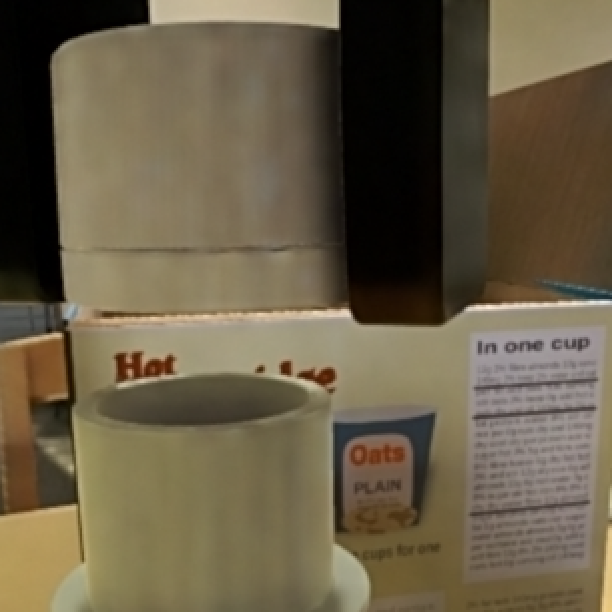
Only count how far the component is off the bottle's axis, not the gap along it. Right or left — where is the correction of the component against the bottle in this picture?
Left
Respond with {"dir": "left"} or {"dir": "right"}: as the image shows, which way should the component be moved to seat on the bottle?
{"dir": "left"}
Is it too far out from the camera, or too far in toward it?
Too far in toward the camera, 2.8 mm.
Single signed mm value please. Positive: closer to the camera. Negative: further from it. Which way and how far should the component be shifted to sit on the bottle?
-2.8
